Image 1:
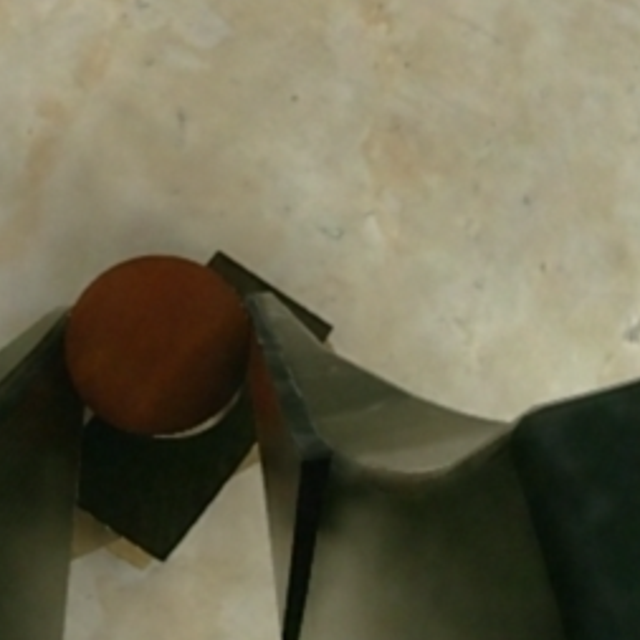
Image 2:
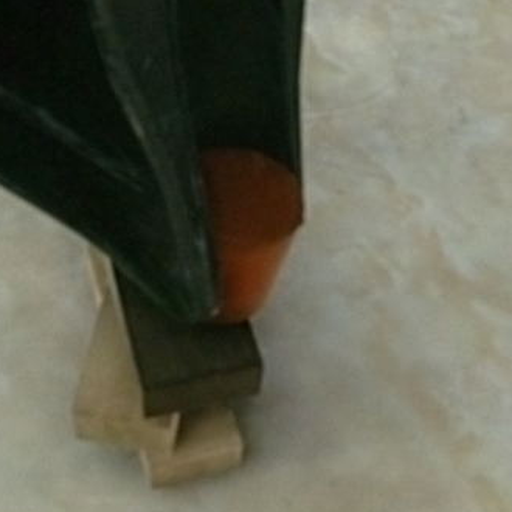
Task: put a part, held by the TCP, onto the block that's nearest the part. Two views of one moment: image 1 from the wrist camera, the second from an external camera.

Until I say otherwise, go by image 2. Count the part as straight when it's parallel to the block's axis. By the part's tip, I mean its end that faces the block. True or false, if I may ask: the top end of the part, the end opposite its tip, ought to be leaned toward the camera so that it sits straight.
True
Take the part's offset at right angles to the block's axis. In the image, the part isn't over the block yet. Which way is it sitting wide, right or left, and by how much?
Right, 10 mm
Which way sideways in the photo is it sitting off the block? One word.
right
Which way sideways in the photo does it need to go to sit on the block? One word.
left
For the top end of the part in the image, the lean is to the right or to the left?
right
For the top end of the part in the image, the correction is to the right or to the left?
left
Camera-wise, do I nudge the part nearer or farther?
farther
